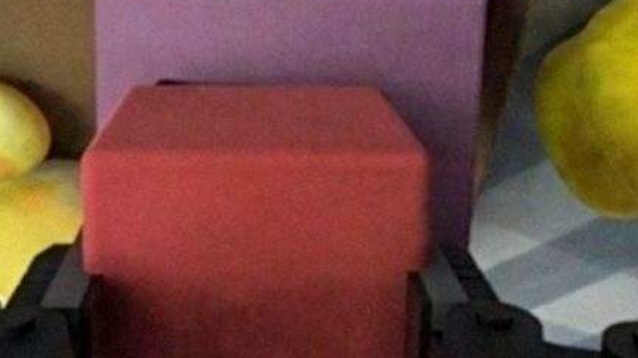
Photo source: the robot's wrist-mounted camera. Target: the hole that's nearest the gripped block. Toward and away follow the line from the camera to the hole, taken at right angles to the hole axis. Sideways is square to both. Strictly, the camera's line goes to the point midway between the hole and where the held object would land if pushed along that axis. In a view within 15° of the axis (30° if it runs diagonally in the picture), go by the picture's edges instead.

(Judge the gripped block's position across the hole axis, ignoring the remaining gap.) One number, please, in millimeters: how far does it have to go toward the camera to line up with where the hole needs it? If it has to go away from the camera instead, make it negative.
-3.6 mm
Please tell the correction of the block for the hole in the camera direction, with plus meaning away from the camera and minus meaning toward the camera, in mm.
+3.6 mm
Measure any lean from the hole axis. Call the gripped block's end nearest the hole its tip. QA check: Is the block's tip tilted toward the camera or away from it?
The tip is tilted 6.0° away from the camera.
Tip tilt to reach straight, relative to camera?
6.0° toward the camera.
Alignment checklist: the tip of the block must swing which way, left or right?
right
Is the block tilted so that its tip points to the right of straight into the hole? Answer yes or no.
no
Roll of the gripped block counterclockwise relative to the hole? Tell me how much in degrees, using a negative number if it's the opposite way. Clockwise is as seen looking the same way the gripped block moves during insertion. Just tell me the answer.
0.5
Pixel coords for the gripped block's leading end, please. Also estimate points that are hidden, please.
x=253, y=207
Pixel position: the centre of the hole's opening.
x=266, y=200
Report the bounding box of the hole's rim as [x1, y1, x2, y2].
[153, 78, 389, 320]
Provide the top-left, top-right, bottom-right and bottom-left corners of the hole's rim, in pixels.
x=153, y=78, x=389, y=91, x=378, y=320, x=154, y=300
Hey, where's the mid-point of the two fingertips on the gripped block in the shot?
x=255, y=278
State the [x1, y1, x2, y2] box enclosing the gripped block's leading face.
[126, 83, 380, 325]
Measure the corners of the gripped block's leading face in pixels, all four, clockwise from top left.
x=126, y=83, x=380, y=85, x=371, y=322, x=130, y=325
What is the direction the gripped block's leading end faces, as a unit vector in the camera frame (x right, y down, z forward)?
[-0.07, -0.18, 0.98]
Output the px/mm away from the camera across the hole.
4.3
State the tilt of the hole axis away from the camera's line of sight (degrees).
22.2°
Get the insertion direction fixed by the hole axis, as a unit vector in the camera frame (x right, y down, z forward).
[0.13, -0.19, 0.97]
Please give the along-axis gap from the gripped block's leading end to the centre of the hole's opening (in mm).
15.6 mm
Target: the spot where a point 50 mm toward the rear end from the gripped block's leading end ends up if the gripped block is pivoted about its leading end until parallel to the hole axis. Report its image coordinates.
x=187, y=326
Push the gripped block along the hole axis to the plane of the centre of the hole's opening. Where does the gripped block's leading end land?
x=267, y=182
